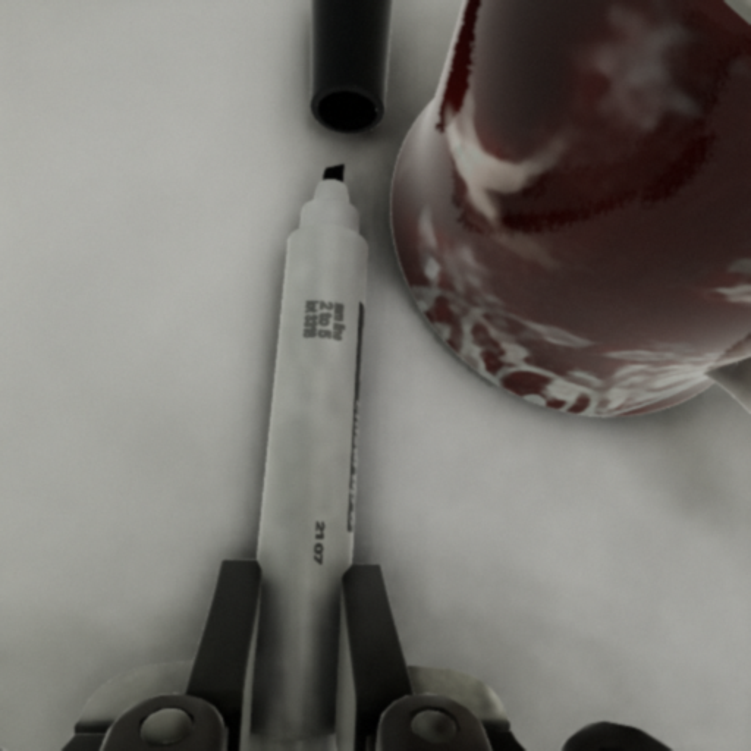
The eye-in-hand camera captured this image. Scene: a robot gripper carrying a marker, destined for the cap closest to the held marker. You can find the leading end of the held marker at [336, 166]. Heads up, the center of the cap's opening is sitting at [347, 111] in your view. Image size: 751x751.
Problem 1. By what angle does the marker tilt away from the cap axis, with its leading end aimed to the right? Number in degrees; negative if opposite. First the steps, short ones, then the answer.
Leading end at [336, 166]
50 mm back along its center line: [320, 385]
If it were straight, that would be at [323, 389]
The difference has a component of 2.6 px to the left
At about 5.15 px/mm, that's 2.6 / 5.15 = 0.5 mm
Its tail end leans asin(0.5 / 50) = 1° that way, so its leading end points to the right
Answer: +1

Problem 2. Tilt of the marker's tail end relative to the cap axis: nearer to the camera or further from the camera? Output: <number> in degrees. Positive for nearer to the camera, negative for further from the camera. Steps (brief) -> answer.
Leading end at [336, 166]
50 mm back along its center line: [320, 385]
If it were straight, that would be at [323, 389]
The difference has a component of 3.3 px nearer to the camera
At about 1.16 px/mm, that's 3.3 / 1.16 = 2.8 mm
Its tail end leans asin(2.8 / 50) = 3° that way, so its leading end points further from the camera
Answer: +3
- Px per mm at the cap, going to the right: 4.5
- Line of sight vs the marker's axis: 54°
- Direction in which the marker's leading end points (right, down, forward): [0.04, -0.95, 0.30]
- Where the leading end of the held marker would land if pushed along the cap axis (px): [339, 111]
